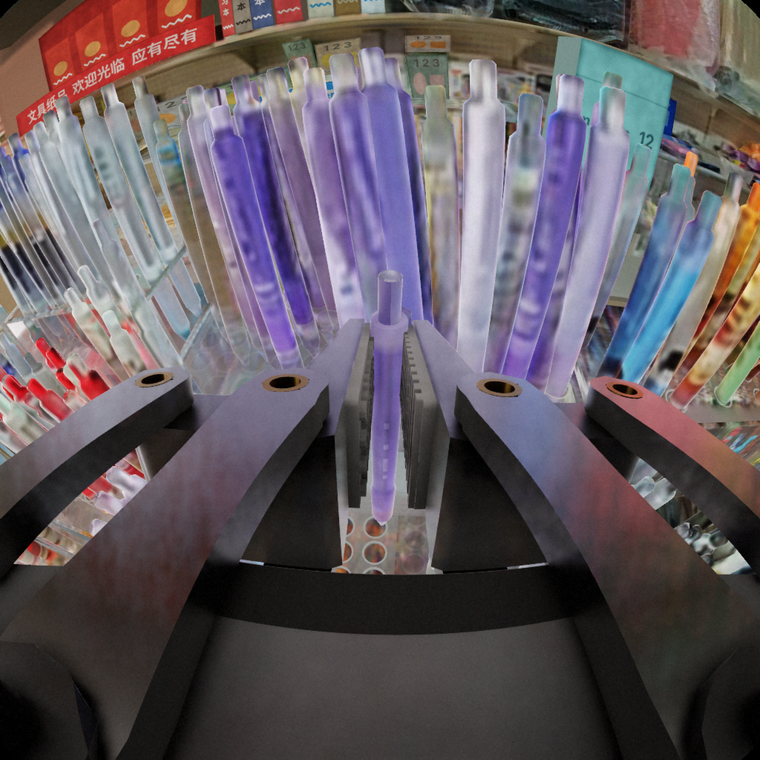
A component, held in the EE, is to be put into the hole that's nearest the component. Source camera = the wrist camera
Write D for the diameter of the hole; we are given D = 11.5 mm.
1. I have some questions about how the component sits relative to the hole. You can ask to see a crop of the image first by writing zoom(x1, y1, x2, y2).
zoom(330, 480, 430, 580)
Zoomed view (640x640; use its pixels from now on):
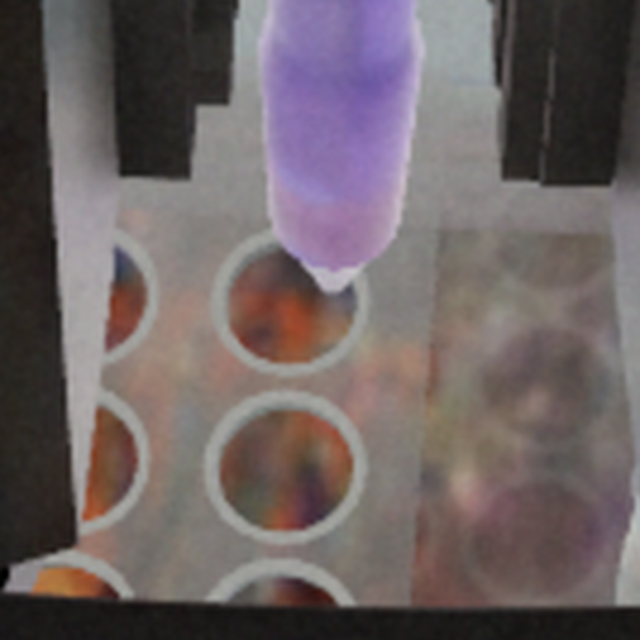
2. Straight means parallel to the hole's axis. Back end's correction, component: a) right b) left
b
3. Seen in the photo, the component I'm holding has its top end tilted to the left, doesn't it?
No
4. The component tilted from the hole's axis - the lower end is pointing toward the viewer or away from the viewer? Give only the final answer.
toward
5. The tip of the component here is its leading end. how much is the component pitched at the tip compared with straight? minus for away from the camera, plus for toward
+6°
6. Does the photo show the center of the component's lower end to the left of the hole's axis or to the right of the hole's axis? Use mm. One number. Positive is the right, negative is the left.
3.7
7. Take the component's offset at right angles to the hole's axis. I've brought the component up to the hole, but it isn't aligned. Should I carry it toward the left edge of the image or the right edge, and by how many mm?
The left edge, 3.7 mm
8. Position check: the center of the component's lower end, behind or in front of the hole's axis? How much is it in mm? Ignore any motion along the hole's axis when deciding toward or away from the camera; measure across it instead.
in front, 0.7 mm
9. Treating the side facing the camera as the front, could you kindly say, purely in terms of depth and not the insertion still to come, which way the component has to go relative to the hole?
Toward the back
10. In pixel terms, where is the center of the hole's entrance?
[290, 300]
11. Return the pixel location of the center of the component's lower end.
[332, 287]
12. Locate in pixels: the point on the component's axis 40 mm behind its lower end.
[340, 72]
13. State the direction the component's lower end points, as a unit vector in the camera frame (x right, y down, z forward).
[-0.01, 0.71, 0.70]
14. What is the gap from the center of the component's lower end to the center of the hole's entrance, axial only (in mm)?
4.4 mm
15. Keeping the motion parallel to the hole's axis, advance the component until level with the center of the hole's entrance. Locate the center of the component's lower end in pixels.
[334, 300]
